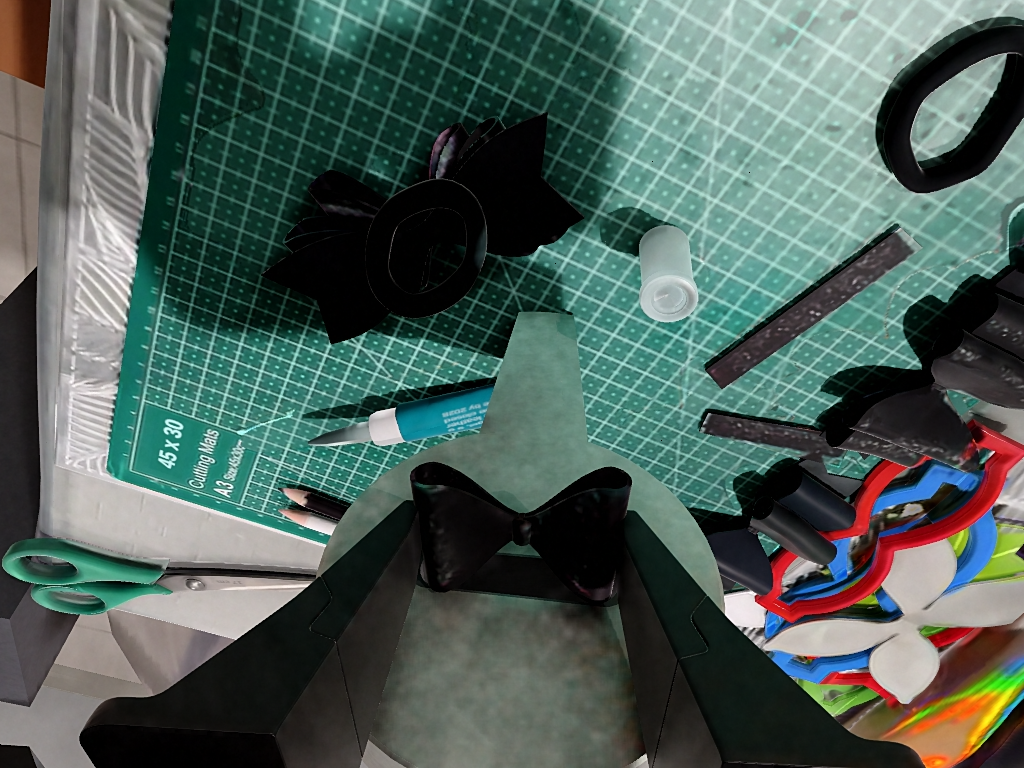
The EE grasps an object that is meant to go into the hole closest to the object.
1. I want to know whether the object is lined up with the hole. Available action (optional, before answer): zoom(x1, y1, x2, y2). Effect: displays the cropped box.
zoom(250, 368, 650, 768)
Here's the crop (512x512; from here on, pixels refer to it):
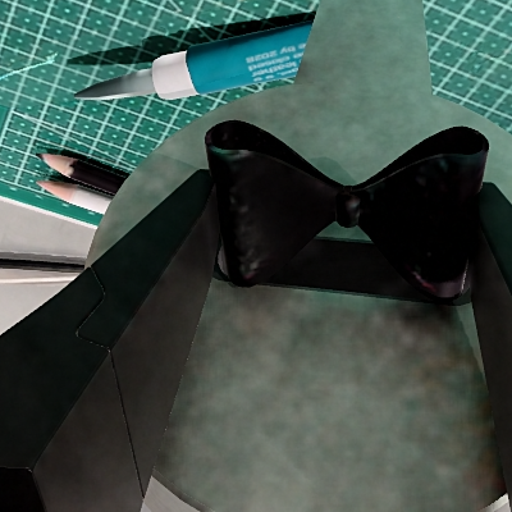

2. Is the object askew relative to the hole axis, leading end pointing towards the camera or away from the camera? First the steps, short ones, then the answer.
If it were straight, the object would be seen about 32° from end-on
It's seen about 44° from end-on
Its tail end leans 44 - 32 = 12° away from the camera, so its leading end points towards the camera
Answer: towards

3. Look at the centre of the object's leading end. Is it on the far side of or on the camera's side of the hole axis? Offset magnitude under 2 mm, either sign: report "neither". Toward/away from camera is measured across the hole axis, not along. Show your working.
Leading end at (343, 280), hole at (344, 266)
Gap along the axis ≈ 1.3 mm
Pushed straight in, it lands at (343, 284)
Its miss has a component of 17.7 px towards the camera
Scale that way ≈ 4.6 px/mm
Offset = 17.7 / 4.6 = 3.8 mm
Answer: camera's side
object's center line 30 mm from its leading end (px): (346, 155)
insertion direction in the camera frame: [-0.01, 0.73, 0.68]
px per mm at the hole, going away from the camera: 4.5
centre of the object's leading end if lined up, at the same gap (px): (344, 262)
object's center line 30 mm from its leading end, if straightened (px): (345, 182)
